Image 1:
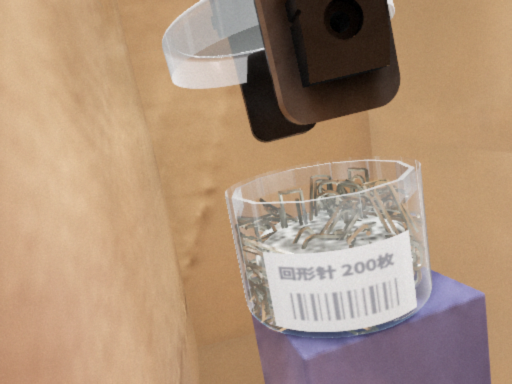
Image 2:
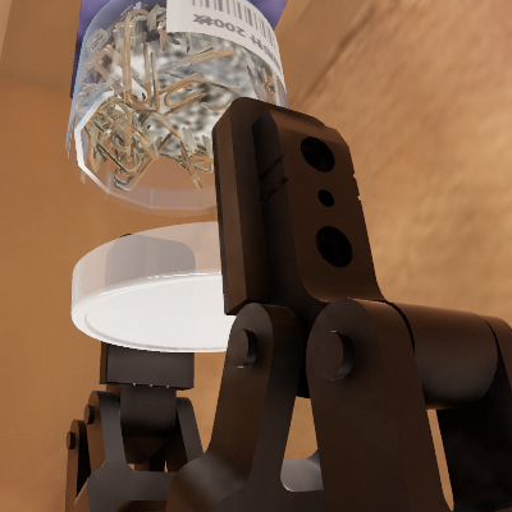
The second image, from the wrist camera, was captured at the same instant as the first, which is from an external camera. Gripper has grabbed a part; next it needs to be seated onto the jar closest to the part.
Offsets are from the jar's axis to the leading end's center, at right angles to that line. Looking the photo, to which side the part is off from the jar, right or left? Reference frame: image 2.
Right
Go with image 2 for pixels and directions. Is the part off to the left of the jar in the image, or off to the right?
It's off to the right.
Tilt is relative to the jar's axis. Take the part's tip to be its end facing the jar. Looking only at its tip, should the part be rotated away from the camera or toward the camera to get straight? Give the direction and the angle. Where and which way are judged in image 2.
Away from the camera, 8°
